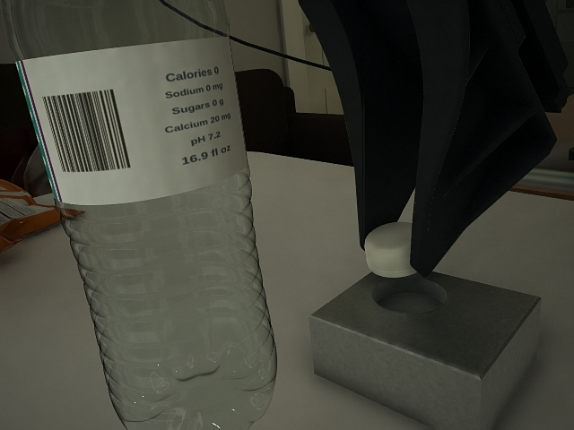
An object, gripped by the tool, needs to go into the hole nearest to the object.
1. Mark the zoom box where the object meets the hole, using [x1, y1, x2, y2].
[330, 190, 510, 370]
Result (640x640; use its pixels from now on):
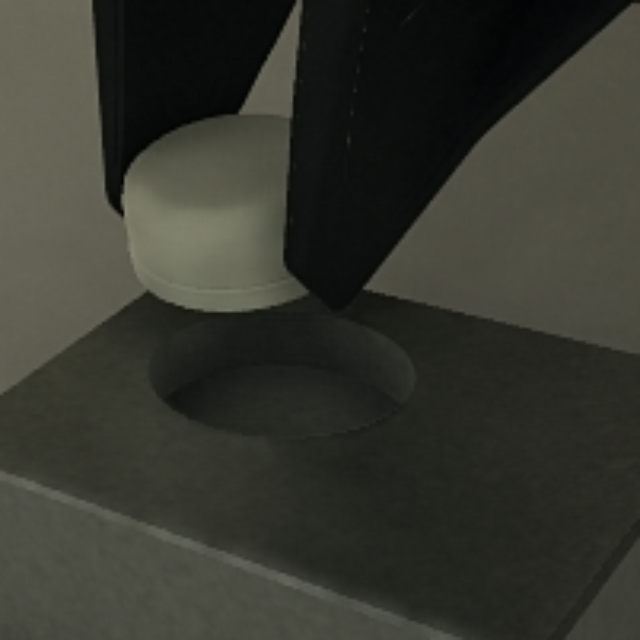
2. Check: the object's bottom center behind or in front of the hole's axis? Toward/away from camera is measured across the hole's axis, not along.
Behind
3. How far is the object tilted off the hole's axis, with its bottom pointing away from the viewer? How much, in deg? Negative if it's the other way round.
8.5
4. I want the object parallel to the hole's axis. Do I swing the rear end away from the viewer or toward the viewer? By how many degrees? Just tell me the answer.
8.5° away
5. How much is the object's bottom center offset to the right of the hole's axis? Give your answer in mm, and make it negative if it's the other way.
-3.9
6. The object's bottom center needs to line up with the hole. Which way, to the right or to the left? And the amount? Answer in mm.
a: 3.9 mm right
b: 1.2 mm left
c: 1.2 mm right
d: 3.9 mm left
a
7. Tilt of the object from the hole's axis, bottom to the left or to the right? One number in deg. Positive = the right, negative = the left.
7.2
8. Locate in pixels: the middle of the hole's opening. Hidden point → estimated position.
(279,370)
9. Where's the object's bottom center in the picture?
(243,245)
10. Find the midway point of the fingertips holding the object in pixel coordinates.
(223,256)
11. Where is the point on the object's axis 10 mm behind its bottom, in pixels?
(231,180)
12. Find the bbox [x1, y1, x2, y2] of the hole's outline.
[148, 310, 415, 438]
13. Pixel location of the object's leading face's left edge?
(133,258)
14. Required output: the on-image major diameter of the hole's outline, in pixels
267
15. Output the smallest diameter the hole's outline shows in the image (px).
127
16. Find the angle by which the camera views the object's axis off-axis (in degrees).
56.8
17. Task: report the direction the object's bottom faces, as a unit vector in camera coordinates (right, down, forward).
[0.25, 0.87, 0.43]
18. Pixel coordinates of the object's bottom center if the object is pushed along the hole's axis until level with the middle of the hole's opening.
(245,294)
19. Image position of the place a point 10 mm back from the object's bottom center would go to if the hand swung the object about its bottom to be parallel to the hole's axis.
(241,174)
